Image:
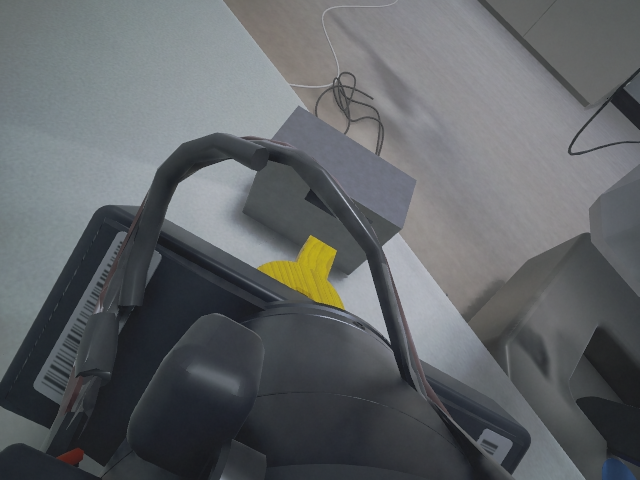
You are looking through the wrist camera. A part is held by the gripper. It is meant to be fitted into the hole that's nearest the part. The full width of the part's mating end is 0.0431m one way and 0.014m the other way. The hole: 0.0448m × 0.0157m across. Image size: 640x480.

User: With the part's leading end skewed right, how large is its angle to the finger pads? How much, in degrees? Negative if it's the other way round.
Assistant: 0
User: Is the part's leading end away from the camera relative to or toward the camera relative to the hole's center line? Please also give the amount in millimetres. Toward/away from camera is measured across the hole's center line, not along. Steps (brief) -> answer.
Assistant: Leading end at (318, 250), hole at (338, 210)
Gap along the axis ≈ 33.5 mm
Pushed straight in, it lands at (336, 212)
Its miss has a component of 2.4 px away from the camera
Scale that way ≈ 1.05 px/mm
Offset = 2.4 / 1.05 = 2.3 mm
=> 2.3 mm away
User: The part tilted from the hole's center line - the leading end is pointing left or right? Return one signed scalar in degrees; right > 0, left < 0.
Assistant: -2
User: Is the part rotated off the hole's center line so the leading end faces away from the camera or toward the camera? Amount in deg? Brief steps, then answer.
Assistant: If it were straight, the part would be seen about 55° from end-on
It's seen about 40° from end-on
Its tail end leans 55 - 40 = 15° toward the camera, so its leading end points away from the camera
=> 15° away
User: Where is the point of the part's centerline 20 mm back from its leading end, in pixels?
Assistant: (309, 271)
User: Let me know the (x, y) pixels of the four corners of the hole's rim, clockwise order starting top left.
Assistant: (312, 184), (373, 221), (361, 233), (304, 199)
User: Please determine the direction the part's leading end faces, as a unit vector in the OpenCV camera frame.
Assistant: [0.25, -0.57, 0.78]
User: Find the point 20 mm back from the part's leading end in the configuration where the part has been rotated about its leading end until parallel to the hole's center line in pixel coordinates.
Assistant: (305, 276)
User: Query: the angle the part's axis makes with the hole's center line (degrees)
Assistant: 15
